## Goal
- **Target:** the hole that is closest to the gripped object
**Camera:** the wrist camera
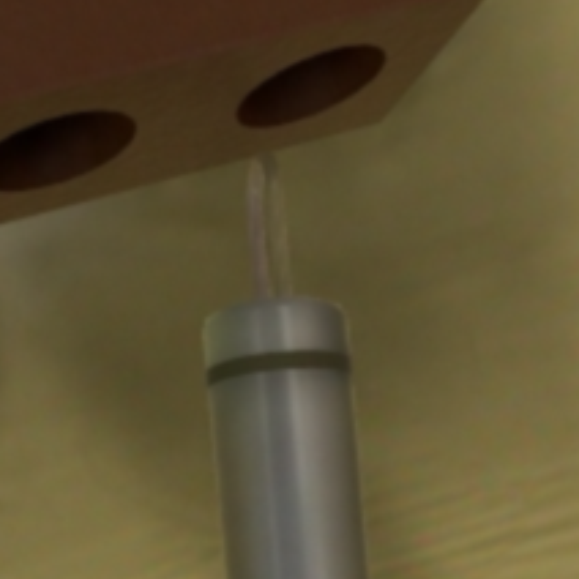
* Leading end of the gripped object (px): (259, 154)
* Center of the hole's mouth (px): (310, 88)
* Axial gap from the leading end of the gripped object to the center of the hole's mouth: 4.9 mm
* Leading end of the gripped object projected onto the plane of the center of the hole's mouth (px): (247, 117)

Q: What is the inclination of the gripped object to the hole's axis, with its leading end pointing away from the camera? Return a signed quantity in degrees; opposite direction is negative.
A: 7

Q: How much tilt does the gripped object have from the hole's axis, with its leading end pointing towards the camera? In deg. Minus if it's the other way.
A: -7

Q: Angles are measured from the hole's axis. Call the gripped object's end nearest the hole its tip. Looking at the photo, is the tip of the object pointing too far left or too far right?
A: It's pointing too far right.

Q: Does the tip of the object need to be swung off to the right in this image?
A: No.
